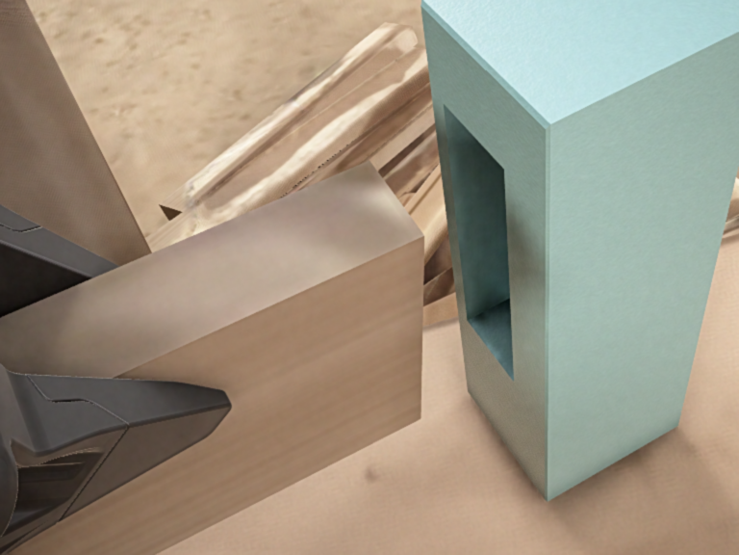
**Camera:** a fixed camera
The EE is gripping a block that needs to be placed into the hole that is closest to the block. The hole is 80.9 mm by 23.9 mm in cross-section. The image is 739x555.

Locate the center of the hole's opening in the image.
x=482, y=257

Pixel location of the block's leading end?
x=398, y=305

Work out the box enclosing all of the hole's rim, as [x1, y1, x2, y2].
[443, 103, 513, 382]

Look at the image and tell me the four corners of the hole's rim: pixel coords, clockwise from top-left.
x=443, y=103, x=504, y=169, x=513, y=382, x=467, y=320

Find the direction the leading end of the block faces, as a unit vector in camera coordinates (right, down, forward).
[0.88, -0.41, 0.25]

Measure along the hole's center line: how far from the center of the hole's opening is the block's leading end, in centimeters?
2.28 cm

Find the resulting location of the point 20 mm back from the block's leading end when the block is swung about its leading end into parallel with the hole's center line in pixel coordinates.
x=324, y=343

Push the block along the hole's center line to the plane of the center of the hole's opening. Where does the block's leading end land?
x=480, y=262

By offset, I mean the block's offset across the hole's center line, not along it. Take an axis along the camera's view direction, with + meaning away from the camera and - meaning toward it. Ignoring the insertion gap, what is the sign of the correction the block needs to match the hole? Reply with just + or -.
-

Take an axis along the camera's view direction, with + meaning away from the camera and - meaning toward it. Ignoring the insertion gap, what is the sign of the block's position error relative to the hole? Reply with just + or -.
+

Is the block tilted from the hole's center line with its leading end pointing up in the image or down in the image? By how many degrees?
2° down

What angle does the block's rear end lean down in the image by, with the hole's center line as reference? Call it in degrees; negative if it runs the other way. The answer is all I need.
-2

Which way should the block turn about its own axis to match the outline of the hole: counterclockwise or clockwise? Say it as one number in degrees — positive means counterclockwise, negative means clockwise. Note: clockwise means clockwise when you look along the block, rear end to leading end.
5

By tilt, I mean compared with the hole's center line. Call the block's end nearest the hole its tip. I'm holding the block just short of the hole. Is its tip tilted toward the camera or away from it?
Away from the camera.

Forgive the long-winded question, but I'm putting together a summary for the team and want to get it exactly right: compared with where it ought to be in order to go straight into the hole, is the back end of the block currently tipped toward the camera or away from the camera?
Toward
